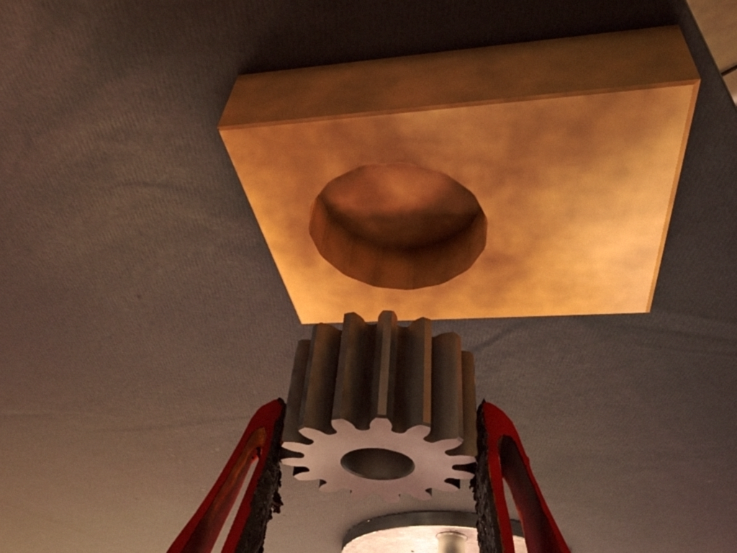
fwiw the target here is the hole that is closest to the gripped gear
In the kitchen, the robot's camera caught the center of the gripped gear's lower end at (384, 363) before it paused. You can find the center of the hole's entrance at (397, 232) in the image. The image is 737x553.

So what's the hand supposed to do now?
Shift the gripped gear 15.9 mm toward the camera. Then push it straight in.
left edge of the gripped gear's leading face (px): (294, 356)
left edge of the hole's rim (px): (308, 224)
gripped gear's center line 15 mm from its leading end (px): (380, 420)
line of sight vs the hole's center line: 46 degrees
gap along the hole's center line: 27.9 mm
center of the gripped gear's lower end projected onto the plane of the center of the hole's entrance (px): (392, 274)
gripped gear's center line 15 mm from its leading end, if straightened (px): (378, 420)
